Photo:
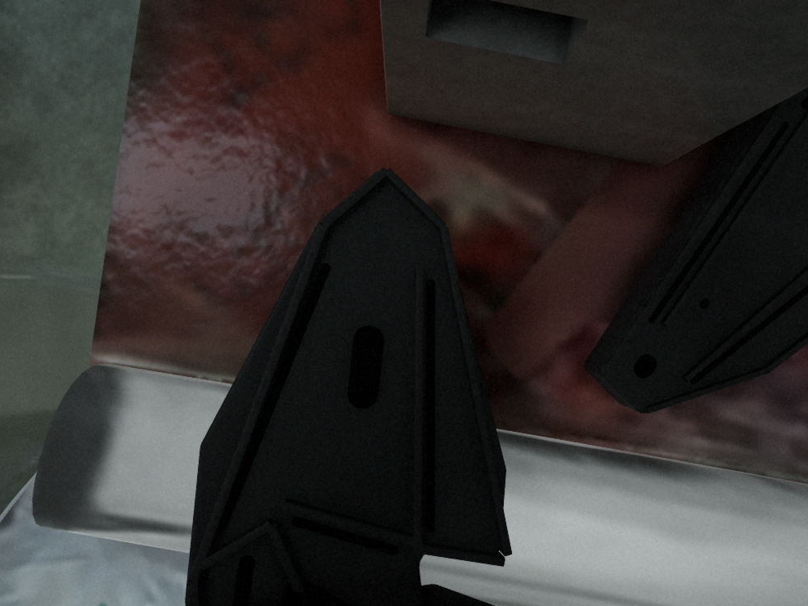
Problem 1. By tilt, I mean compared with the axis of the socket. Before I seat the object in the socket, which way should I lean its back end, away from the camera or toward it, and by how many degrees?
Away from the camera, by 4 degrees.
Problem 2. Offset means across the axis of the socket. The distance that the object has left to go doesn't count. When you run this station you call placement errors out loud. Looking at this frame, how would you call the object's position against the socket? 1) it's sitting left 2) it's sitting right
1
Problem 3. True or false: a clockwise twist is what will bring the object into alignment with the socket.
False
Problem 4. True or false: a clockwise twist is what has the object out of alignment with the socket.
True
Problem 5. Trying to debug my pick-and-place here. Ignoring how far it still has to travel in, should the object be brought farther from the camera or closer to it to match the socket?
Closer
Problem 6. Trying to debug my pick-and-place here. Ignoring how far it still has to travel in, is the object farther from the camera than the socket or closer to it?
Farther
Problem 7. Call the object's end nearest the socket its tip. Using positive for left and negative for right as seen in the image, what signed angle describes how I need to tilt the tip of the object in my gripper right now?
-6°
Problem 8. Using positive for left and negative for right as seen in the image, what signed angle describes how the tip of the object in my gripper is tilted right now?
6°
